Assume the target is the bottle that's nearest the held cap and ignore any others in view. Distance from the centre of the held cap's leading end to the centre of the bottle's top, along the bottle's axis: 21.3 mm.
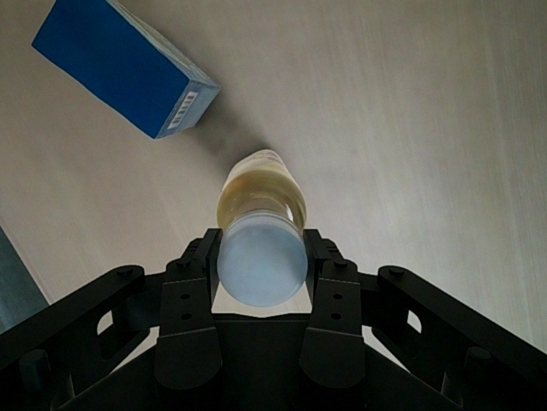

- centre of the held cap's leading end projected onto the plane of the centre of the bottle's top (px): (262, 234)
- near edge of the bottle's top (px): (261, 207)
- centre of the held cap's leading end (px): (262, 249)
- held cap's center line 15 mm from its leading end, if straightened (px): (262, 262)

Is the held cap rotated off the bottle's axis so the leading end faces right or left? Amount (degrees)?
0.0°

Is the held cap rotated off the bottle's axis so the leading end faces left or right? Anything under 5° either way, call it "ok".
ok
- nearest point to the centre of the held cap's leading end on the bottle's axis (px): (261, 254)
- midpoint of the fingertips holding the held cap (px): (262, 251)
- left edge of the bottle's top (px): (229, 238)
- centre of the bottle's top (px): (261, 238)

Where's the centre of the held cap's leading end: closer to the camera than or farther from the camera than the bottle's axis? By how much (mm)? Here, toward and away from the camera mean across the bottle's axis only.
2.3 mm closer

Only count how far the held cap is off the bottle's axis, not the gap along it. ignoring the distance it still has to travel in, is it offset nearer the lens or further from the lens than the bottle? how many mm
nearer the lens, 2.3 mm
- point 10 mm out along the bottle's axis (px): (261, 245)
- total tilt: 1.6°
